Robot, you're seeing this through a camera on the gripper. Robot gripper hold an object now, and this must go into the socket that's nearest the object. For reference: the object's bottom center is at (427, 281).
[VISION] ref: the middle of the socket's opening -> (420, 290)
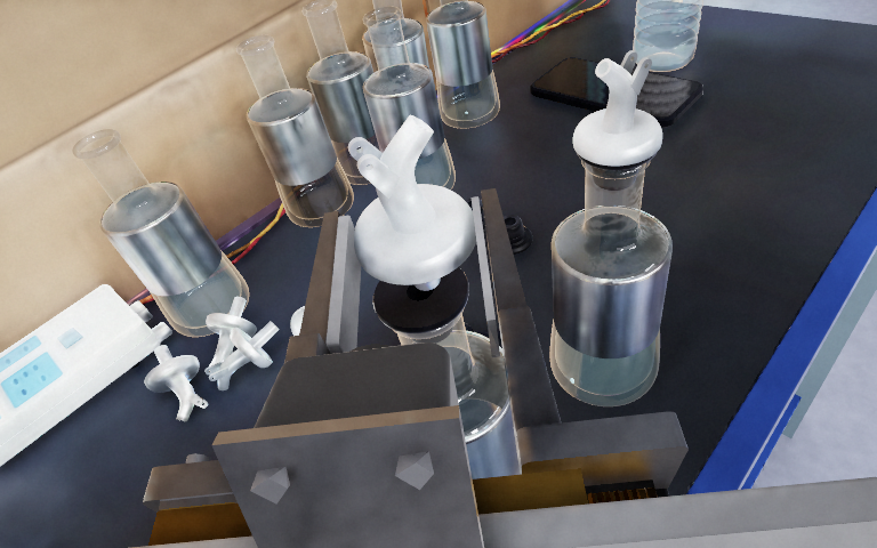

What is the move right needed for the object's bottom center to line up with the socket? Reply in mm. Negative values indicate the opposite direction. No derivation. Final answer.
-3.0

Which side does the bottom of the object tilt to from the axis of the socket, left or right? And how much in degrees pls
1 deg left

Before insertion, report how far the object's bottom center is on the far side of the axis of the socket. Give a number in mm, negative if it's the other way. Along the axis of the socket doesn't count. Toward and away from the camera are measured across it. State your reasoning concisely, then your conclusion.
Bottom at (427, 281), socket at (420, 290)
Gap along the axis ≈ 13.1 mm
Pushed straight in, it lands at (434, 308)
Its miss has a component of 21.5 px to the near side
Scale that way ≈ 2.18 px/mm
Offset = 21.5 / 2.18 = 9.9 mm
Answer: -9.9

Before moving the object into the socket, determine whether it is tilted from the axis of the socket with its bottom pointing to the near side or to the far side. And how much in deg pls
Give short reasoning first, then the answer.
Bottom at (427, 281)
50 mm back along its center line: (392, 148)
If it were straight, that would be at (388, 141)
The difference has a component of 7.2 px to the near side
At about 2.13 px/mm, that's 7.2 / 2.13 = 3.4 mm
Its upper end leans asin(3.4 / 50) = 4° that way, so its bottom points to the far side
Answer: 4 deg to the far side
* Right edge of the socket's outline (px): (433, 286)
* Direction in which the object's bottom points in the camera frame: [0.15, 0.65, 0.74]
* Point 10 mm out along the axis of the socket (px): (414, 269)
